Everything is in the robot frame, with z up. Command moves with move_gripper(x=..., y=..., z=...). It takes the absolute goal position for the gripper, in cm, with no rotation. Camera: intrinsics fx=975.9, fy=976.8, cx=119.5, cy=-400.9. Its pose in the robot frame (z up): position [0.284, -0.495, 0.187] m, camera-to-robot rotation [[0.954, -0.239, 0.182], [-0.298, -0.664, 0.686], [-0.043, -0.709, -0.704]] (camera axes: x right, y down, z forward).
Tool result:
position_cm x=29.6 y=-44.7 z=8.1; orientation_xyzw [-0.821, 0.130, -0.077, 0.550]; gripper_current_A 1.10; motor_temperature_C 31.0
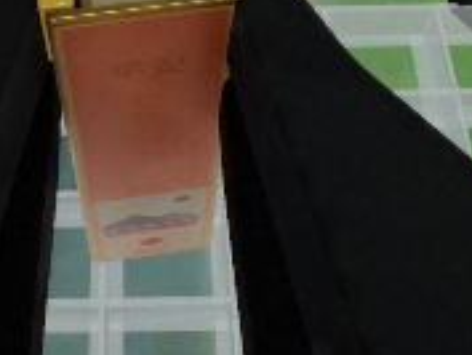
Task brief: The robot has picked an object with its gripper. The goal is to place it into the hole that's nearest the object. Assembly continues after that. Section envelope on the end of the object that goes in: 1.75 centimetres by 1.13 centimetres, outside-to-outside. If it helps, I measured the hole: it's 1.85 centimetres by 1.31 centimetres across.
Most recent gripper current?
1.10 A
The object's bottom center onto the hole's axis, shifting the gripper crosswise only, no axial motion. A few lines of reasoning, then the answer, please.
Now at x=29.6 y=-44.7 z=8.1
Move by x=0.2 y=-0.3 z=0.0
x: 29.6 + 0.2 = 29.8
y: -44.7 - 0.3 = -45.0
z: 8.1 + 0.0 = 8.1
=> move_gripper(x=29.8, y=-45.0, z=8.1)
